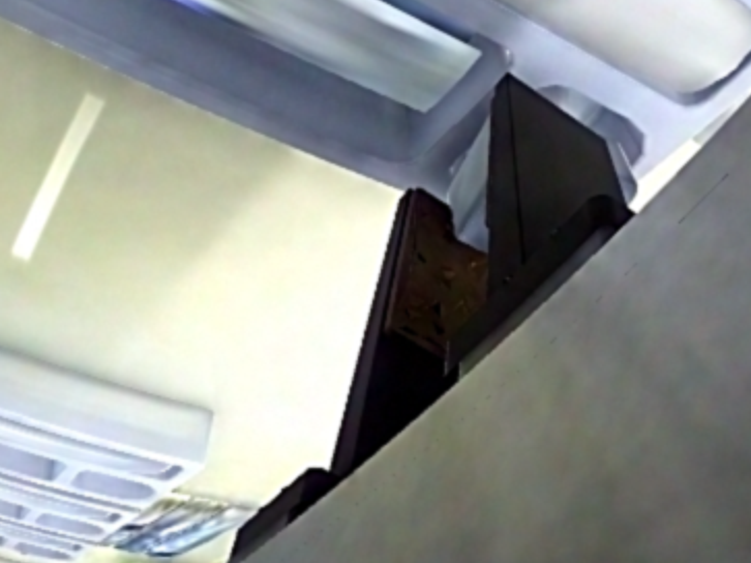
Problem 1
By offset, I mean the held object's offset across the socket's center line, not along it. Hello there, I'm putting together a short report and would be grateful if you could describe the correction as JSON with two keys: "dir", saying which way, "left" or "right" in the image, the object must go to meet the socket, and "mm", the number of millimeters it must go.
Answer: {"dir": "right", "mm": 4.2}

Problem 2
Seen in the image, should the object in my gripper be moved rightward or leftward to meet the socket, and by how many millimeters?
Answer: Rightward, 4.2 mm

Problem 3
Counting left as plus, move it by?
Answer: -4.2 mm

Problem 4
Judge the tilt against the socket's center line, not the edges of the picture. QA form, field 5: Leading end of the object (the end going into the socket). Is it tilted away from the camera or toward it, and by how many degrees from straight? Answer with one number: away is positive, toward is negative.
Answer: 10.9°

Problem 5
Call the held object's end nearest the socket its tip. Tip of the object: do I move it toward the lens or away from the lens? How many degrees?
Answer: Toward the lens, 10.9°

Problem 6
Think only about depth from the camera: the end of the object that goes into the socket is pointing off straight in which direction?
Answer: Away from the camera

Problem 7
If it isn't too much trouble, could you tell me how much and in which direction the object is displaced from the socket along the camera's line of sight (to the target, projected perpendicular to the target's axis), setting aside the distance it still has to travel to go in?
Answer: 4.3 mm toward the camera

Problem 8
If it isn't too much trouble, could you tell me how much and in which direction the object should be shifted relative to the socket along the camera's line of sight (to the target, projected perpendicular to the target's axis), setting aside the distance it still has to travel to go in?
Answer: 4.3 mm away from the camera

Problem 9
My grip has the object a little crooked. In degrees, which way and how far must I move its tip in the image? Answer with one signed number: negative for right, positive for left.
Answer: -3.0°

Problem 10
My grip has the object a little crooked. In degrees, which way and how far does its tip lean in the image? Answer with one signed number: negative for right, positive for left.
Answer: 3.0°
